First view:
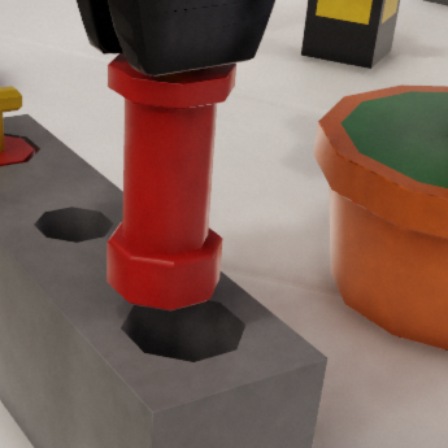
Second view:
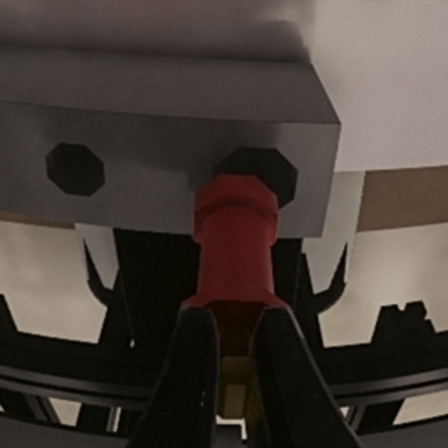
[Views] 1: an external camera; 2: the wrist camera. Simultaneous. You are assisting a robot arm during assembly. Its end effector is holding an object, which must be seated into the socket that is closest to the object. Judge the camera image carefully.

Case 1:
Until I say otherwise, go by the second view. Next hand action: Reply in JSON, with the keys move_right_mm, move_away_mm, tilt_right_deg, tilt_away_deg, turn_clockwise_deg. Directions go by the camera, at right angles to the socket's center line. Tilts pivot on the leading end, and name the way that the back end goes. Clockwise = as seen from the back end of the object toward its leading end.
{"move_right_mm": 4.9, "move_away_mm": -1.4, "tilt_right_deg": 1, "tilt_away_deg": 0, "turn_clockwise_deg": 0}
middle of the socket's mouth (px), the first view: [183, 326]
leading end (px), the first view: [163, 284]
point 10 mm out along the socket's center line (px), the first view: [187, 278]
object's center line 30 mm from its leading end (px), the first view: [170, 124]
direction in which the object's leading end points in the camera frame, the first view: [-0.04, 0.82, 0.57]
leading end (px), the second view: [235, 205]
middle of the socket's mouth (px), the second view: [254, 184]
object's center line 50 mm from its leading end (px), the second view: [234, 379]
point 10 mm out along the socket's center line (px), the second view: [255, 207]
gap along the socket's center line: 7 mm
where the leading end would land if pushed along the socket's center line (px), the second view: [234, 189]
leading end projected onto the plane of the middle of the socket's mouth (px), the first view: [161, 316]
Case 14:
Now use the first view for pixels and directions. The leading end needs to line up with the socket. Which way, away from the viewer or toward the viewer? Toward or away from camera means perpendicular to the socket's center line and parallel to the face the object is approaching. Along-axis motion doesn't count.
toward
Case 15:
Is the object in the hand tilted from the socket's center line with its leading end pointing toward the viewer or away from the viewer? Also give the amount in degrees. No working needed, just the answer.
0°
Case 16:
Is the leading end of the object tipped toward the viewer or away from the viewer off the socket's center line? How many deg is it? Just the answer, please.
0°
